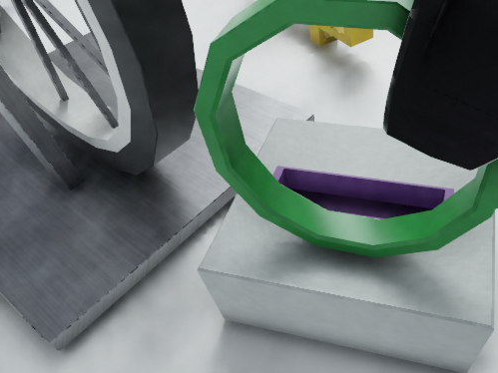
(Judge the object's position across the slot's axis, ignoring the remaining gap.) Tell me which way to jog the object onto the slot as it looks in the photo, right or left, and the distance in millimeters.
Right, 2.4 millimeters

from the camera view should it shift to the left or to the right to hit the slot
to the right

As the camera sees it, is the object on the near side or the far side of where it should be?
the near side

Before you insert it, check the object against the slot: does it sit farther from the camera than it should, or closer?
Closer

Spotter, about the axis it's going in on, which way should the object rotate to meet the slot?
Counterclockwise

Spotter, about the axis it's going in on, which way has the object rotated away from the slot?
Clockwise
